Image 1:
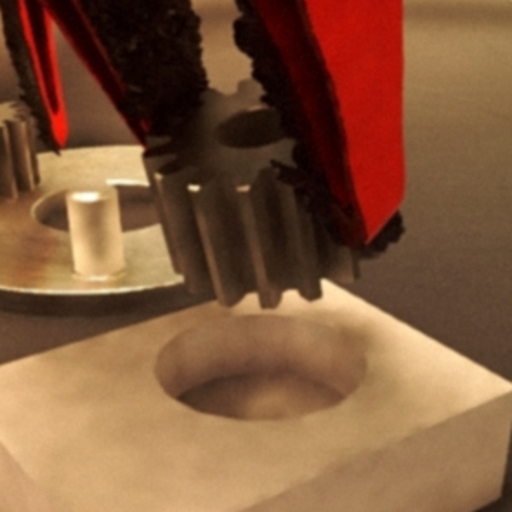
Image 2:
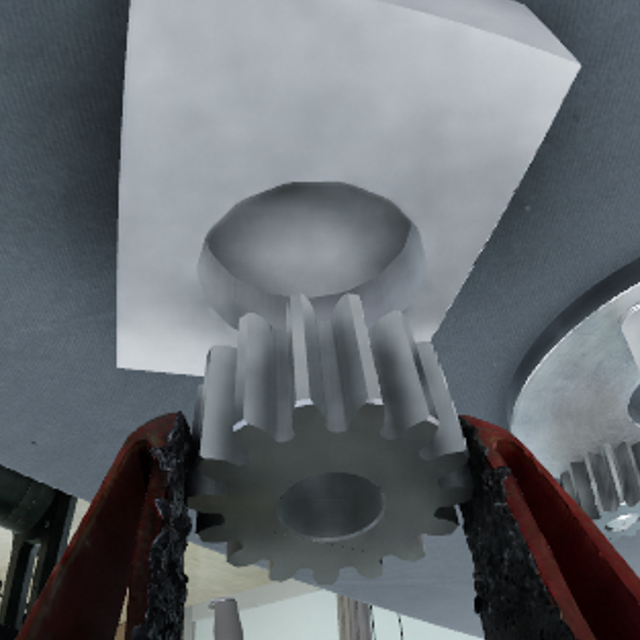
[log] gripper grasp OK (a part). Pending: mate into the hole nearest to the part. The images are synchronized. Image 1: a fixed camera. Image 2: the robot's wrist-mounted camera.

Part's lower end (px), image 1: [279, 244]
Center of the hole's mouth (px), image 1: [260, 362]
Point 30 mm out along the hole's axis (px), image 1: [259, 223]
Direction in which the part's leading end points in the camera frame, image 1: [0.16, 0.73, 0.67]
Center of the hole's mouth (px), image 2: [312, 274]
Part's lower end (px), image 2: [320, 395]
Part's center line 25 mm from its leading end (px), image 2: [331, 509]
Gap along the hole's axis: 24 mm
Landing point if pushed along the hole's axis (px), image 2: [313, 296]
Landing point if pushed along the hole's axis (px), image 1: [279, 351]
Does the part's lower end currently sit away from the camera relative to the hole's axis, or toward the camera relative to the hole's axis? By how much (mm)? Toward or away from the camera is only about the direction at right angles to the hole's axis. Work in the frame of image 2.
Away, 6 mm
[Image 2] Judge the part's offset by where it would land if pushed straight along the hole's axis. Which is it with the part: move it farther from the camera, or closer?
Move it closer to the camera, 6 mm.
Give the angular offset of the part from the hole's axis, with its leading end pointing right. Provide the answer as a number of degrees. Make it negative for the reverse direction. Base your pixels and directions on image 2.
-1
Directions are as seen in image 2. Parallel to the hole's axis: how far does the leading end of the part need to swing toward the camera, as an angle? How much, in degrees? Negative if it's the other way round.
14
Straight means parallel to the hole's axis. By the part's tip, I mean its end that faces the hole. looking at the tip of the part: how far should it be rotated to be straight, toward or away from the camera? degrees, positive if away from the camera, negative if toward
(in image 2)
-14°
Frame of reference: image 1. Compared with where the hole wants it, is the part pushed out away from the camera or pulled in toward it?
Pushed out
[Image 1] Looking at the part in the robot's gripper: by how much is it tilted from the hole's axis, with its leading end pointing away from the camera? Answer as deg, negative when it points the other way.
10
